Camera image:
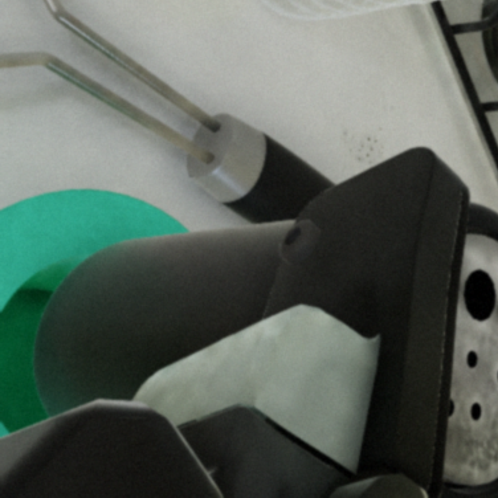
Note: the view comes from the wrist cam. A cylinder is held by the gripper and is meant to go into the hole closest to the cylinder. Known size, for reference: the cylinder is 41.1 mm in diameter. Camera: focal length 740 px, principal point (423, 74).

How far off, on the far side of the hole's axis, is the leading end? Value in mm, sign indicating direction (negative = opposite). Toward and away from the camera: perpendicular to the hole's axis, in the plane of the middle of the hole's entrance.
2.6

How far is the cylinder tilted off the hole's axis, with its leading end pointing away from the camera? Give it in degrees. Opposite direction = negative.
4

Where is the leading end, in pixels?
(135, 340)

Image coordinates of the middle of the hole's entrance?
(94, 352)

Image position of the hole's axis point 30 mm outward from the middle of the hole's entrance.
(166, 326)

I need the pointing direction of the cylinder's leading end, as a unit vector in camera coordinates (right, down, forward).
[-0.72, 0.22, 0.66]

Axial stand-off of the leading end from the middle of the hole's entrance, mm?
12.7 mm

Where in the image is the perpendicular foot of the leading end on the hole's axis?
(122, 341)

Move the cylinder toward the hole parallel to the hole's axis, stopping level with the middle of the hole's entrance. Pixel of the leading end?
(106, 350)
